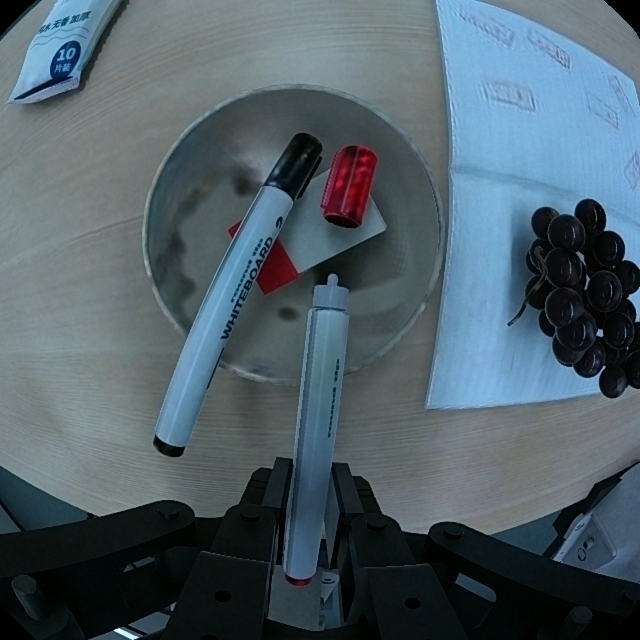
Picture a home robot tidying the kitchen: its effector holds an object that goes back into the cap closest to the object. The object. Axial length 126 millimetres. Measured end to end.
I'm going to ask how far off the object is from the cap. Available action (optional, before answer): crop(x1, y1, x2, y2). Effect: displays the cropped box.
crop(170, 180, 440, 450)
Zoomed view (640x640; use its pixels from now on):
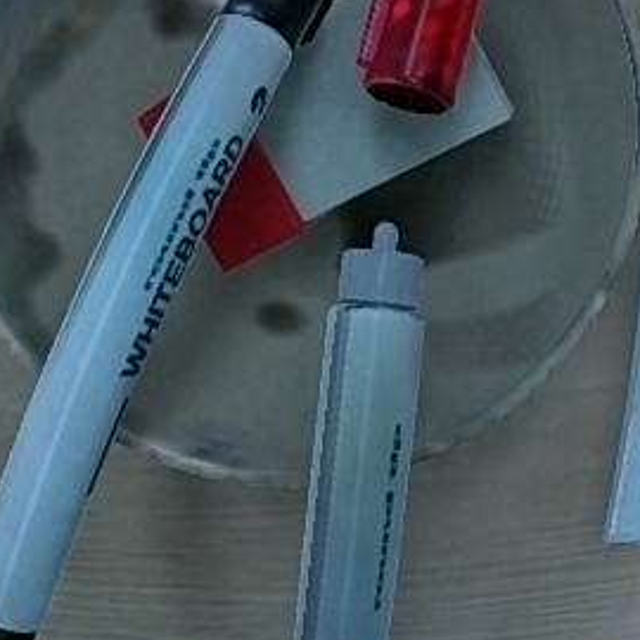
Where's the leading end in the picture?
(386, 222)
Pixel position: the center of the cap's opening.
(406, 99)
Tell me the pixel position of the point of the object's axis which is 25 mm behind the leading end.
(368, 398)
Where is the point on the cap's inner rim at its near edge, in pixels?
(409, 87)
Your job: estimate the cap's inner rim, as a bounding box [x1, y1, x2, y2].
[367, 83, 446, 114]
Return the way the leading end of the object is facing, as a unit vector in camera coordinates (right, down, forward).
[0.11, -0.99, 0.05]
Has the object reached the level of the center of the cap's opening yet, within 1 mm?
No
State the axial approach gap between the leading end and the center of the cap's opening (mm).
20.5 mm
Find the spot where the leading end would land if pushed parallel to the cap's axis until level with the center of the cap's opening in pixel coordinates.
(421, 89)
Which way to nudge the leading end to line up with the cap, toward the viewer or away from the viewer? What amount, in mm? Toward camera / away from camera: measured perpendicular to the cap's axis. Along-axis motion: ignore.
Away, 7.1 mm
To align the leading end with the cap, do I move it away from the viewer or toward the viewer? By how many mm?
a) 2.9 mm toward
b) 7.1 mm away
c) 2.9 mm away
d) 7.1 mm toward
b
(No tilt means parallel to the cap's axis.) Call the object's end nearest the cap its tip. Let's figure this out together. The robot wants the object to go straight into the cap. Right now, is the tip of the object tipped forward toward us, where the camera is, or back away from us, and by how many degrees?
Back away from us, 6 degrees.
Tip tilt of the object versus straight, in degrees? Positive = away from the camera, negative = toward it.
+6°
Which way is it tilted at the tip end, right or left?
left
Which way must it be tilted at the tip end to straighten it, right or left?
right
